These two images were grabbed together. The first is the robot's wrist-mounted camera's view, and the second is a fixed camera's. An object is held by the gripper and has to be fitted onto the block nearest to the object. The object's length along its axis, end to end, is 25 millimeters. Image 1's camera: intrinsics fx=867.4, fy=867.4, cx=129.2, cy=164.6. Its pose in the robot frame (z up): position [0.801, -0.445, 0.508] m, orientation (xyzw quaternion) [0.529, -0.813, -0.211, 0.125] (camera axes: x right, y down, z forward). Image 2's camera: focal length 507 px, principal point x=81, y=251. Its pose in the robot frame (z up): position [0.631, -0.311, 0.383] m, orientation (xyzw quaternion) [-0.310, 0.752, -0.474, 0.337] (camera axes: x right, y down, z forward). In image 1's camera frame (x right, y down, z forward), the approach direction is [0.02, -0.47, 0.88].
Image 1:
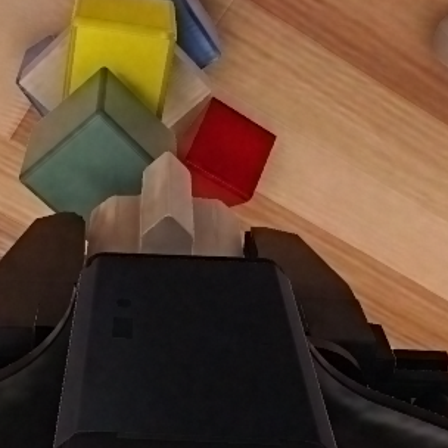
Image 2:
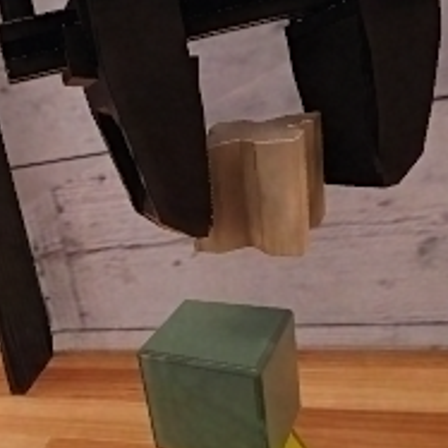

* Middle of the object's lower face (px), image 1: x=164, y=215
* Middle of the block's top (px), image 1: x=98, y=184
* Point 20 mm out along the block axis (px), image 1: x=94, y=227
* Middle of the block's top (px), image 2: x=215, y=328
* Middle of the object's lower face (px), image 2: x=260, y=233
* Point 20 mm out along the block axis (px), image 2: x=204, y=252
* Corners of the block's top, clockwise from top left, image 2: x=183, y=296, x=294, y=306, x=259, y=372, x=133, y=351
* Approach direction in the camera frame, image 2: [0.21, 0.92, 0.32]
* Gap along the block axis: 19 mm
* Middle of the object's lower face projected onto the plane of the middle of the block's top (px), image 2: x=268, y=305
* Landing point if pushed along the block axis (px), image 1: x=163, y=174

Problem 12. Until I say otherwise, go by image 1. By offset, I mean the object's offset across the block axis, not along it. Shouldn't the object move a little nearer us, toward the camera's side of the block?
No

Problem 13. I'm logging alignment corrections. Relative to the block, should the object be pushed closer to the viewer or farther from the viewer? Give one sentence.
It should be pushed farther from the viewer.

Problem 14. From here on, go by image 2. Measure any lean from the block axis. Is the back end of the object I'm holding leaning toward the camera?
Yes.
